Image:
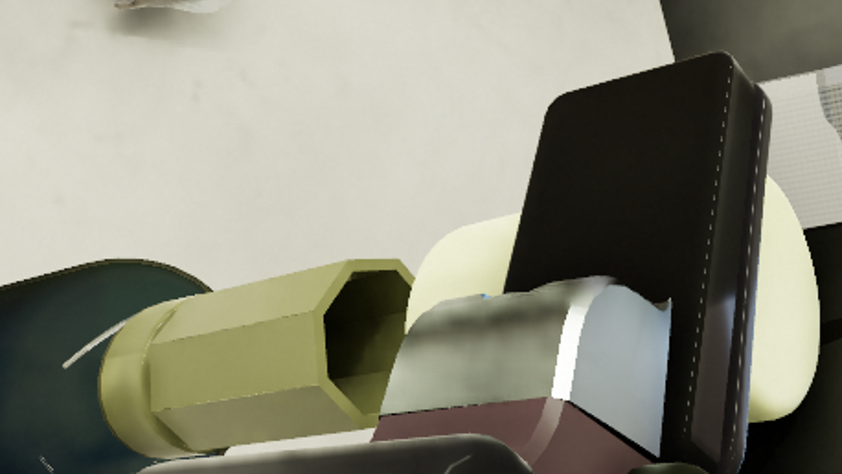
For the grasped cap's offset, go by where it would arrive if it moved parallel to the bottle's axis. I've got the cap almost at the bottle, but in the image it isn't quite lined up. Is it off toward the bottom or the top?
bottom
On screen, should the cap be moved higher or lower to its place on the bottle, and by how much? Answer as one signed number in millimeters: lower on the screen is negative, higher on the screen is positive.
+1.6 mm
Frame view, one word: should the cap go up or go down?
up
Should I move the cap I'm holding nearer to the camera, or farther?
I should move it farther.
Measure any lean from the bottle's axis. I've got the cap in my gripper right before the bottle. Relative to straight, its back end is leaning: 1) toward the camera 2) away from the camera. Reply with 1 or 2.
2
